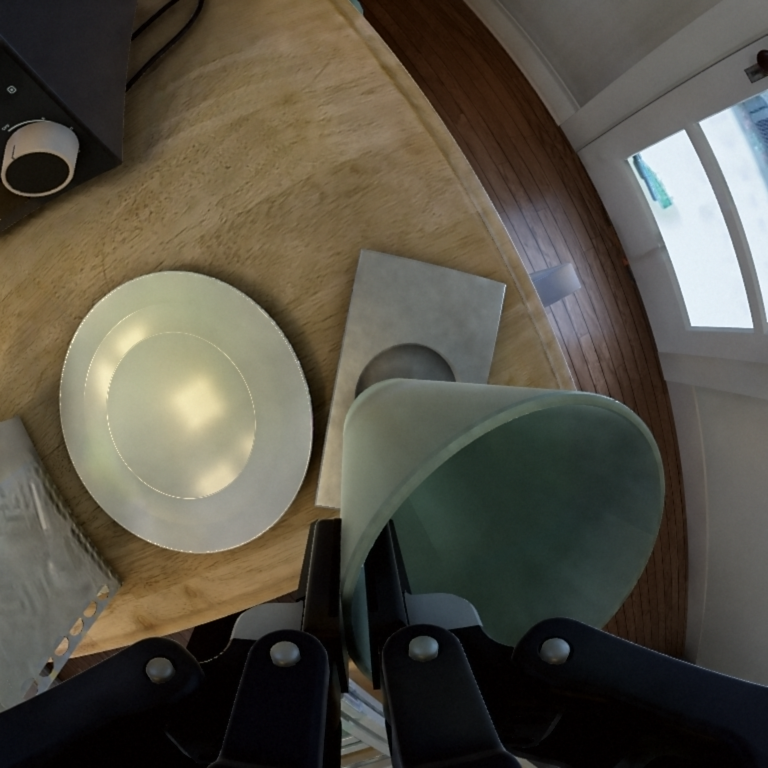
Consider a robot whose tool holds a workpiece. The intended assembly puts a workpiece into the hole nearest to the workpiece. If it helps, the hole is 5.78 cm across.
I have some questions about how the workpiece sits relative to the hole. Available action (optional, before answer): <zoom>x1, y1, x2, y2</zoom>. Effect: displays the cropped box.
<zoom>230, 270, 570, 610</zoom>
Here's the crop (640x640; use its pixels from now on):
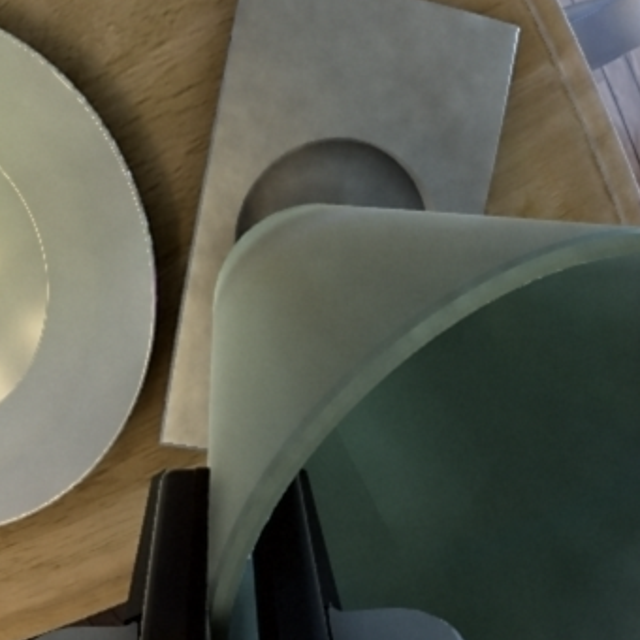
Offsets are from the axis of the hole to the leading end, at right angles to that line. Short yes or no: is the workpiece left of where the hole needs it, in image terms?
Yes
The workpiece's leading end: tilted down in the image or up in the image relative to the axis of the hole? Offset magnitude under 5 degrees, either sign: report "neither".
neither
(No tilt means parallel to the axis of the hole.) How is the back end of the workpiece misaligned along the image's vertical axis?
Tilted down
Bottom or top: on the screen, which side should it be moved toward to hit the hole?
top
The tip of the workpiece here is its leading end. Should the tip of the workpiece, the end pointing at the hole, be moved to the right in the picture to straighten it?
Yes
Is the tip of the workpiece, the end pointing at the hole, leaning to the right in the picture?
No
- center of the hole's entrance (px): (339, 242)
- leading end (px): (312, 301)
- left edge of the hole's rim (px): (234, 244)
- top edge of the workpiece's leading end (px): (313, 203)
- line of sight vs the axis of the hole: 14 degrees
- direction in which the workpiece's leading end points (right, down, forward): [-0.22, -0.16, 0.96]
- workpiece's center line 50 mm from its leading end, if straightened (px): (348, 362)
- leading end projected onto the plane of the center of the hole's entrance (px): (310, 298)
